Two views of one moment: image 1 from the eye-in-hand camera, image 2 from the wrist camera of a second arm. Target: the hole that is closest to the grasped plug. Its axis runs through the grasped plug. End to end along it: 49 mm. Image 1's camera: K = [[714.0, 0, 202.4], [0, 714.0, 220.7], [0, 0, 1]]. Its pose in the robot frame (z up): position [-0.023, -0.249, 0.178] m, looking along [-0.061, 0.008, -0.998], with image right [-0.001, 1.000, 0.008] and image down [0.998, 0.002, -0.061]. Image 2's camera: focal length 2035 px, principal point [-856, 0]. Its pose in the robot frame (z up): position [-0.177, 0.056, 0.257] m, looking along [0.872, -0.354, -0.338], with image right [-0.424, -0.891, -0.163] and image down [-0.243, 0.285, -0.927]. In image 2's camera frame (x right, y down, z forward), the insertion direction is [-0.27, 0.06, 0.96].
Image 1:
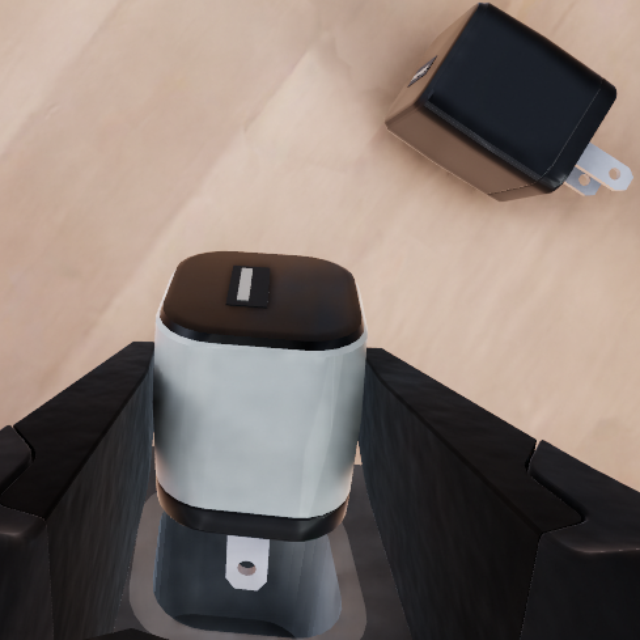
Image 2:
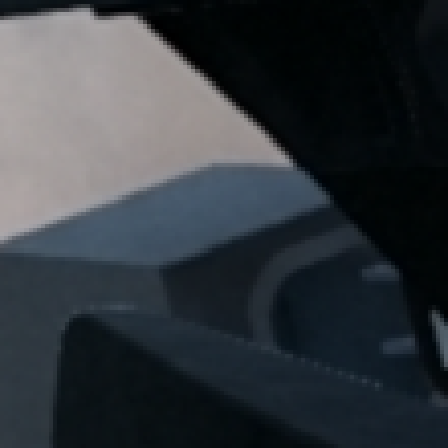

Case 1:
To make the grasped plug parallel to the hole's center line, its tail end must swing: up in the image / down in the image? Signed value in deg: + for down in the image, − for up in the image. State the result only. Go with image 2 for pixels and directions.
+5
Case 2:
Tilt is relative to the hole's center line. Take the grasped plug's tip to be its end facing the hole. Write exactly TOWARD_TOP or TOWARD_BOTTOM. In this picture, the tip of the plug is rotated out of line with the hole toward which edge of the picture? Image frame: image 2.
TOWARD_BOTTOM
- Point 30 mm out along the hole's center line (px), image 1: [264, 409]
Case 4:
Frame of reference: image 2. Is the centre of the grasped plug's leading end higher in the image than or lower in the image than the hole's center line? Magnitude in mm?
Higher, 7 mm
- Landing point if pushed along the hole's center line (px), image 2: [345, 304]
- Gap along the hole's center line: 7 mm
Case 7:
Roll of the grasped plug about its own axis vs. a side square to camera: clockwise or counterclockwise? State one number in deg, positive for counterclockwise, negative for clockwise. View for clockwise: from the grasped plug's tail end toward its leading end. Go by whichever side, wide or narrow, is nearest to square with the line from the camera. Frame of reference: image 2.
+12
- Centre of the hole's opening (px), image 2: [353, 346]
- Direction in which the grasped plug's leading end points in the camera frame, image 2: [-0.31, 0.14, 0.94]
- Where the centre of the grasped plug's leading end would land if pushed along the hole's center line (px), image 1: [243, 589]
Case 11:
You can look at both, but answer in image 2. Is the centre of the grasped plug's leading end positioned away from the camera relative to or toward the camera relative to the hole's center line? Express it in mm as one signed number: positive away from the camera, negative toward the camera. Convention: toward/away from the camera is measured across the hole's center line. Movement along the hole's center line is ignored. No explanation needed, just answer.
-2
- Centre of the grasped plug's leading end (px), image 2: [380, 308]
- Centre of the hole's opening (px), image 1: [245, 558]
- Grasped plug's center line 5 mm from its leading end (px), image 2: [406, 308]
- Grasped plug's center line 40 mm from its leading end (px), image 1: [260, 342]
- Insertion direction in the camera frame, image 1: [-0.09, 0.96, 0.28]
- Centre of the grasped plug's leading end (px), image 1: [248, 554]
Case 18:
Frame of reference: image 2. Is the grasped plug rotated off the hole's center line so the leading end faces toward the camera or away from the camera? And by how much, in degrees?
Toward, 2°
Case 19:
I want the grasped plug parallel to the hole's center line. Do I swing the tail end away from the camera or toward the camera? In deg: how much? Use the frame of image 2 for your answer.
Toward, 2°
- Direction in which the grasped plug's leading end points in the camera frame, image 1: [-0.02, 0.94, 0.34]
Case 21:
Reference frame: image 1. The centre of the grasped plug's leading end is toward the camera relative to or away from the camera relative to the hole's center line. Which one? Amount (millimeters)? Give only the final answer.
Toward, 7 mm
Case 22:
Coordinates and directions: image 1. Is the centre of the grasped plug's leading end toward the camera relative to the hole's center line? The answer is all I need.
Yes
